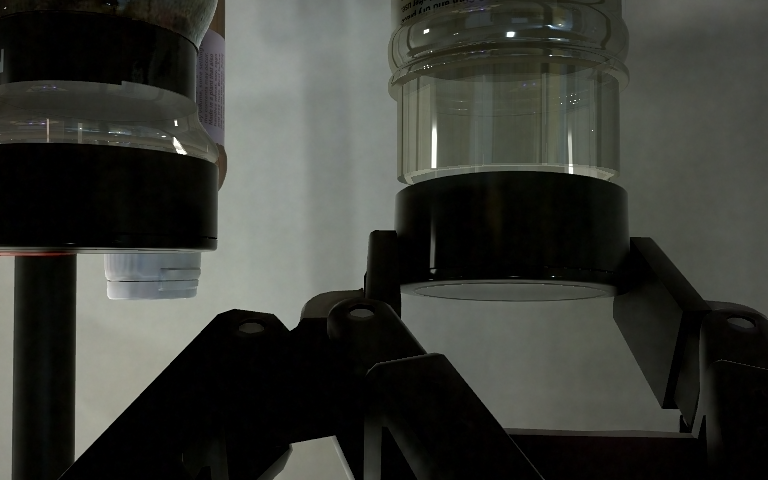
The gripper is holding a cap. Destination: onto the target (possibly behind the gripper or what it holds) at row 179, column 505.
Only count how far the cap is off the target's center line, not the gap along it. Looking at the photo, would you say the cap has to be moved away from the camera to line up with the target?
No

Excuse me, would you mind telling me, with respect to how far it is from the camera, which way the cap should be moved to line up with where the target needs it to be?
Nearer the camera

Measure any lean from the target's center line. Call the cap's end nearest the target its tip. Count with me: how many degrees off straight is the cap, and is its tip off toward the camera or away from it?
7 degrees, away from the camera.
